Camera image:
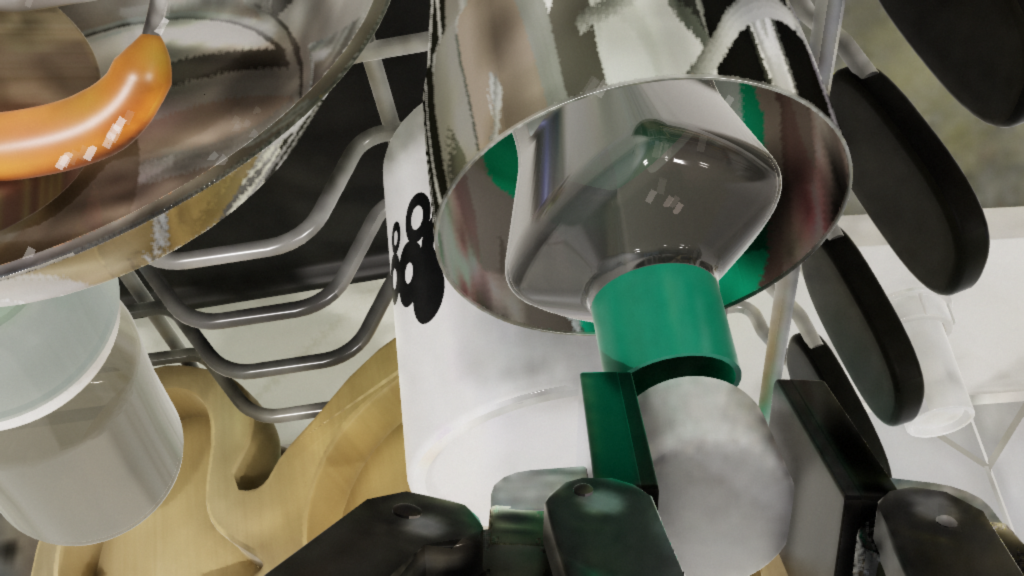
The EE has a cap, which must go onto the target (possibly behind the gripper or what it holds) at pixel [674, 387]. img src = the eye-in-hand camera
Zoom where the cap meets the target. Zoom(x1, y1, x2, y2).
zoom(480, 196, 860, 576)
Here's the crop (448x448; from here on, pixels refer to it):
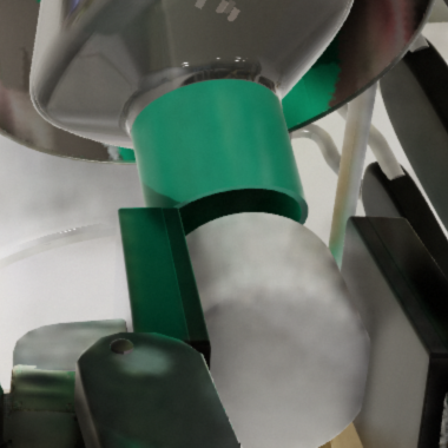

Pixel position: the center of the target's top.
(229, 226)

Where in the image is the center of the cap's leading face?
(246, 296)

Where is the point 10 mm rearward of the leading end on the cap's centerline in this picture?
(260, 339)

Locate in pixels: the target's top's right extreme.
(309, 209)

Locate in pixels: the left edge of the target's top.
(150, 242)

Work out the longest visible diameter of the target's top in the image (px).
161 px

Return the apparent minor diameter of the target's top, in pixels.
73 px

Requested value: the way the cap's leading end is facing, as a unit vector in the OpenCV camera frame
[-0.02, -0.38, 0.93]

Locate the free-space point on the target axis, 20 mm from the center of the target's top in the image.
(261, 373)

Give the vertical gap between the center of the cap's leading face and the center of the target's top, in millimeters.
9.1 mm

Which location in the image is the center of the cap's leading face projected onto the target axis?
(243, 291)

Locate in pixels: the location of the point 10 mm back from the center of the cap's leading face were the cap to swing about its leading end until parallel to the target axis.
(263, 371)

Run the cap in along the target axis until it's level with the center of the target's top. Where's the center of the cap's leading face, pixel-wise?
(232, 231)

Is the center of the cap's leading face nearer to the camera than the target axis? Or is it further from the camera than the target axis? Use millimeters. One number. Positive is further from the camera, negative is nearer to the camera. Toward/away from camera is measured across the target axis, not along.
1.6

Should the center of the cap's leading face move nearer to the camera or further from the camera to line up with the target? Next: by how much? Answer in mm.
Nearer, 1.6 mm

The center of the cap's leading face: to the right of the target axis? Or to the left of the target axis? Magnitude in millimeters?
Right, 0.3 mm

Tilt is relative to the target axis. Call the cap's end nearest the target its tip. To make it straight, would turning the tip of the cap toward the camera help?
Yes

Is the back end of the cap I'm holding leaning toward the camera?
Yes.
